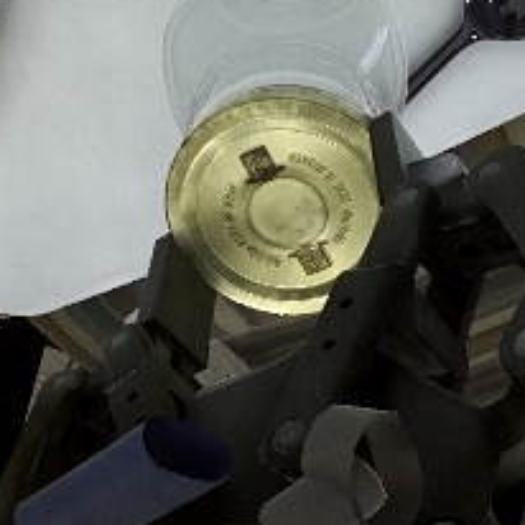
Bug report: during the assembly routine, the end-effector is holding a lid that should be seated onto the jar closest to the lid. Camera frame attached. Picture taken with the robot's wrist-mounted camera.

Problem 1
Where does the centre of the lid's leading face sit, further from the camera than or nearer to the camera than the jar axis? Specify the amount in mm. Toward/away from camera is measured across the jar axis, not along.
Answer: 0 mm
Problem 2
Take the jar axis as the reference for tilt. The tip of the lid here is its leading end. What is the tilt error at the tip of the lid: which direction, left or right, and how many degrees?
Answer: Right, 7°
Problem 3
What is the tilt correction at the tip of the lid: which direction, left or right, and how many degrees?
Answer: Left, 7°
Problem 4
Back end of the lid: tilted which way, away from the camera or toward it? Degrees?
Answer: Toward the camera, 15°
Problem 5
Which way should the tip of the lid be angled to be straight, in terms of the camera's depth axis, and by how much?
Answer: Toward the camera, 15°
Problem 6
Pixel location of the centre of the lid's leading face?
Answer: [289, 196]
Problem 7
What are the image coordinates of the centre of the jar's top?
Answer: [286, 155]
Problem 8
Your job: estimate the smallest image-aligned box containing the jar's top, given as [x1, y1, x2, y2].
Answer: [187, 69, 387, 227]
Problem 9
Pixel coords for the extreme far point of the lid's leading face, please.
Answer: [286, 295]
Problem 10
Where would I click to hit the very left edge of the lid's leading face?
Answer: [173, 191]
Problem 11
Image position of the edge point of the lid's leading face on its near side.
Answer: [291, 83]
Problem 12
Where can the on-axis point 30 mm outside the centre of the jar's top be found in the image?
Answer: [287, 225]
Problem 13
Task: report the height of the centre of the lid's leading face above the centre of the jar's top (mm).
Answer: 18
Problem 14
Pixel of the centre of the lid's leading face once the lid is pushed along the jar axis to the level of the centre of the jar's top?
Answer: [288, 155]
